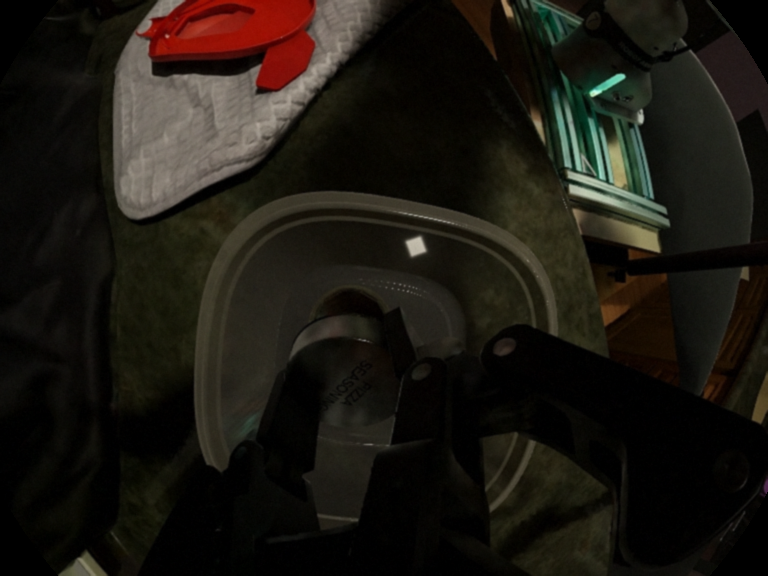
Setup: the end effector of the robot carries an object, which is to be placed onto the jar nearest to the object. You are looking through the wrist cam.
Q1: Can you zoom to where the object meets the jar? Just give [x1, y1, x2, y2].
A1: [210, 290, 440, 520]
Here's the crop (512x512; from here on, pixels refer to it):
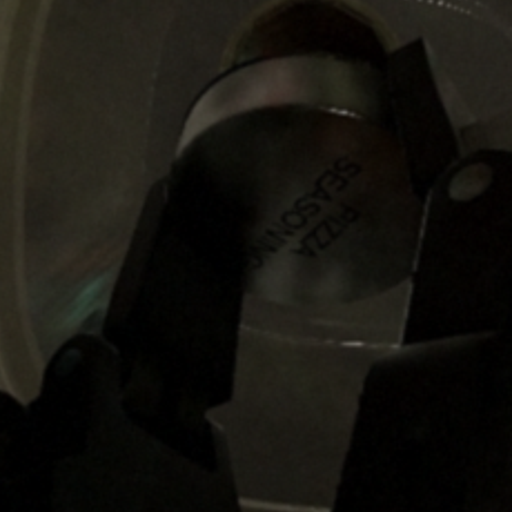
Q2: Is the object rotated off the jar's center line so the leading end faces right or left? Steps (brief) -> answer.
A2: Leading end at (309, 161)
10 mm back along its center line: (307, 201)
If it were straight, that would be at (309, 175)
The difference has a component of 3.2 px left
At about 6.42 px/mm, that's 3.2 / 6.42 = 0.5 mm
Its rear end leans asin(0.5 / 10) = 3° that way, so its leading end points right
Answer: right
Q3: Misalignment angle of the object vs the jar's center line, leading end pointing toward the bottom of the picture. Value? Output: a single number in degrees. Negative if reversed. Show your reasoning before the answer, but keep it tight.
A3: Leading end at (309, 161)
10 mm back along its center line: (307, 201)
If it were straight, that would be at (309, 175)
The difference has a component of 27.7 px toward the bottom of the picture
At about 6.13 px/mm, that's 27.7 / 6.13 = 4.5 mm
Its rear end leans asin(4.5 / 10) = 27° that way, so its leading end points toward the top of the picture
Answer: -27
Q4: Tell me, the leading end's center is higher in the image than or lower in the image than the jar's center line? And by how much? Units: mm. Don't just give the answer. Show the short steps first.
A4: Leading end at (309, 161), jar at (313, 92)
Gap along the axis ≈ 17.3 mm
Pushed straight on, it lands at (309, 142)
Its miss has a component of 50.0 px toward the bottom of the picture
Scale that way ≈ 5.08 px/mm
Offset = 50.0 / 5.08 = 9.8 mm
Answer: lower, 9.8 mm
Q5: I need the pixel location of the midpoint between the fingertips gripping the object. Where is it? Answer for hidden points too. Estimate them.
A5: (308, 151)
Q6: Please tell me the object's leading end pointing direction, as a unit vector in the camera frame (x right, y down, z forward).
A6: [-0.06, -0.43, 0.90]
